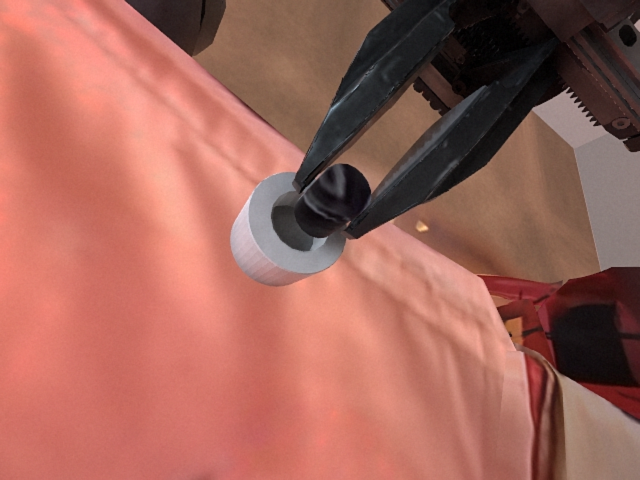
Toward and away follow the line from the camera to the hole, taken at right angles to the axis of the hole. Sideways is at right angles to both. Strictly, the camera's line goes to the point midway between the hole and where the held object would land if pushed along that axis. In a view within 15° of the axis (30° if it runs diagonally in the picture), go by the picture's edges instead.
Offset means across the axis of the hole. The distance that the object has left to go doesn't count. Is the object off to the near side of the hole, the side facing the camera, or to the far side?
far
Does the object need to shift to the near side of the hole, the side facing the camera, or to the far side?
near
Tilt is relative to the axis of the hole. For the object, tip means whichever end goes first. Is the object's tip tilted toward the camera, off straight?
Yes.
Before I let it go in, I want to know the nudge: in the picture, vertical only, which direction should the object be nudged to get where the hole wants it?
Up
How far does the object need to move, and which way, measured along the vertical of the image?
1.7 mm toward the top
